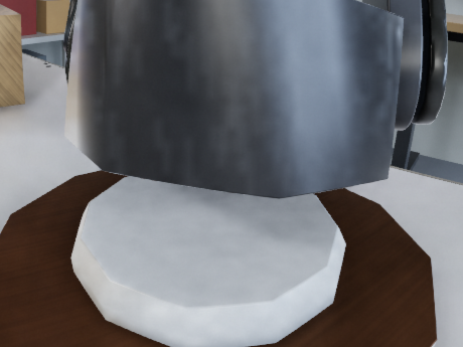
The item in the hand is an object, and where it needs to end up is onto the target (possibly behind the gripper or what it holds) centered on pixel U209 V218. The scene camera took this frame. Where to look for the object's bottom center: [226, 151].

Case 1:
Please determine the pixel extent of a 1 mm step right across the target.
5.6

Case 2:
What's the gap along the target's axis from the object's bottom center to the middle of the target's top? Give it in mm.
8 mm

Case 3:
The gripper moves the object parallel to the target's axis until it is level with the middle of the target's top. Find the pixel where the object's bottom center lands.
[225, 183]

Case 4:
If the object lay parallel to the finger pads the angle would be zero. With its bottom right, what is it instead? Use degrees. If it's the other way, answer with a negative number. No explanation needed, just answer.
-1

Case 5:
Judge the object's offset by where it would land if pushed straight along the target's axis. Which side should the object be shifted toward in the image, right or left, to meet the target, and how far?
Left, 3 mm

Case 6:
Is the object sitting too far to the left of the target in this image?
No

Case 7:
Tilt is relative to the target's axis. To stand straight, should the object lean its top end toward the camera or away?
toward

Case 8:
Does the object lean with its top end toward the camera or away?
away

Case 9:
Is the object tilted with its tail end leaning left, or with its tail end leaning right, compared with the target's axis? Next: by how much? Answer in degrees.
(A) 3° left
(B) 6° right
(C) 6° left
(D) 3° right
D

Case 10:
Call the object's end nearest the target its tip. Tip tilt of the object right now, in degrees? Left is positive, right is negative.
+3°

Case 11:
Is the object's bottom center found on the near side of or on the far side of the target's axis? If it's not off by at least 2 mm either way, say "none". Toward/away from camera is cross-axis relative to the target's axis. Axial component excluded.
Far side

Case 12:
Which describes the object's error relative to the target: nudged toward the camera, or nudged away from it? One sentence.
It's nudged away from the camera.
